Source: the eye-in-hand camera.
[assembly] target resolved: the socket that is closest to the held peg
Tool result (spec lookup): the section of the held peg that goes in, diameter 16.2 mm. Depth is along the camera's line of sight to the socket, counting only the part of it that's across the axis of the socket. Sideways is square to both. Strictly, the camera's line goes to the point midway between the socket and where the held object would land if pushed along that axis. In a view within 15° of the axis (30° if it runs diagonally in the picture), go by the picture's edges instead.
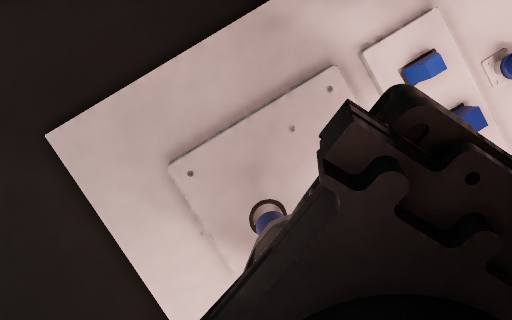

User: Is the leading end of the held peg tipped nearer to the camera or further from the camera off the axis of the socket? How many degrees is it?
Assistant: Hard to tell from this view: probably between 25.0° nearer and 5.0° further. A closer look or another angle would help.
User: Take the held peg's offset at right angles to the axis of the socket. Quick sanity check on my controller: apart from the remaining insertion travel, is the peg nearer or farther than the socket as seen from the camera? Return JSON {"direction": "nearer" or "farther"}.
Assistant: {"direction": "nearer"}
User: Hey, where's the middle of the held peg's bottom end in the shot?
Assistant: (272,226)
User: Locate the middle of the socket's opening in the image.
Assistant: (268,218)
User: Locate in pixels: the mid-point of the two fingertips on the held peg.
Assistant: (282,239)
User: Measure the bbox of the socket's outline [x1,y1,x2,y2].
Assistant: [253, 203, 283, 233]
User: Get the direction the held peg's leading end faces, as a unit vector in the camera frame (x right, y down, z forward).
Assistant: [-0.12, -0.18, 0.98]
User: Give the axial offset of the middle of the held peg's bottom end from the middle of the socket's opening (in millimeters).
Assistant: 31.8 mm
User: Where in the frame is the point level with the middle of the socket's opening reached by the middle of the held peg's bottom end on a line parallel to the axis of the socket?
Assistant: (264,211)
